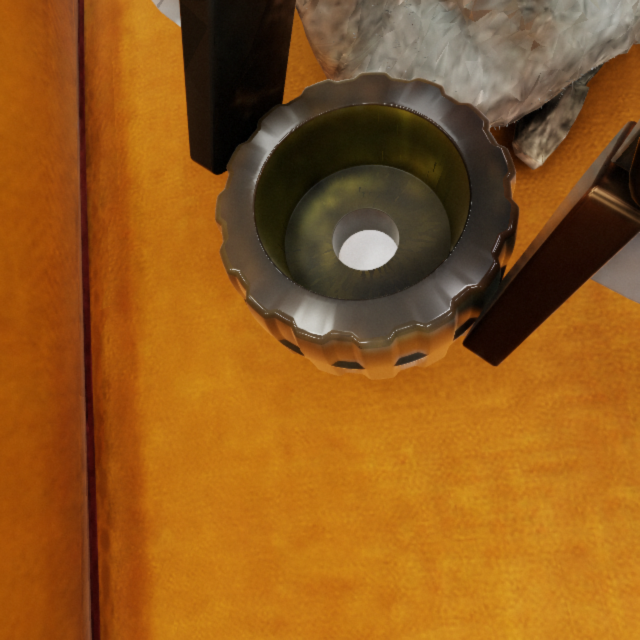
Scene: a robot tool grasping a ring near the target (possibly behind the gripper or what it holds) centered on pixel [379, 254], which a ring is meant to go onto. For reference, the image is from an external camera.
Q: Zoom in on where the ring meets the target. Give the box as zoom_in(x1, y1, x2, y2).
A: zoom_in(160, 70, 520, 430)
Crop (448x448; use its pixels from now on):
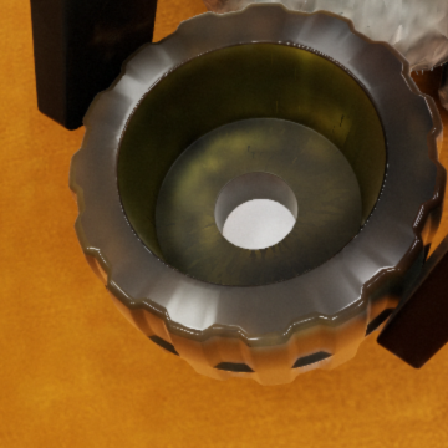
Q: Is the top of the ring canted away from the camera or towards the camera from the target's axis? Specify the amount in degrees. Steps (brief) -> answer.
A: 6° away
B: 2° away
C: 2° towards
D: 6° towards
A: If it were straight, the ring would be seen about 20° from end-on
It's seen about 22° from end-on
Its top leans 22 - 20 = 2° away from the camera, so its lower end points towards the camera
Final answer: B
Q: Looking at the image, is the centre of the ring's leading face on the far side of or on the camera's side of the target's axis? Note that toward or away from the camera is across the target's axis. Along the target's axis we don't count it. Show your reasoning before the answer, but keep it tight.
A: Lower end at [259, 235], target at [272, 229]
Gap along the axis ≈ 8.5 mm
Pushed straight on, it lands at [261, 248]
Its miss has a component of 17.4 px towards the camera
Scale that way ≈ 4.32 px/mm
Offset = 17.4 / 4.32 = 4.0 mm
Final answer: Camera's side
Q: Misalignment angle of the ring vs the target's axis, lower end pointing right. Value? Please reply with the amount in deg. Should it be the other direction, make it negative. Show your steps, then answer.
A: Lower end at [259, 235]
30 mm back along its center line: [247, 162]
If it were straight, that would be at [250, 168]
The difference has a component of 2.7 px left
At about 6.56 px/mm, that's 2.7 / 6.56 = 0.4 mm
Its top leans asin(0.4 / 30) = 1° that way, so its lower end points right
Final answer: 1
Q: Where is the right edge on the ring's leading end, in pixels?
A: [416, 215]
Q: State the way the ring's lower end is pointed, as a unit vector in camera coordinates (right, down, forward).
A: [0.17, 0.25, 0.95]
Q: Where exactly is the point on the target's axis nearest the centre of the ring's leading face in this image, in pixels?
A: [271, 215]
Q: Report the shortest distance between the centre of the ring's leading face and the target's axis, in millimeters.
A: 4.9
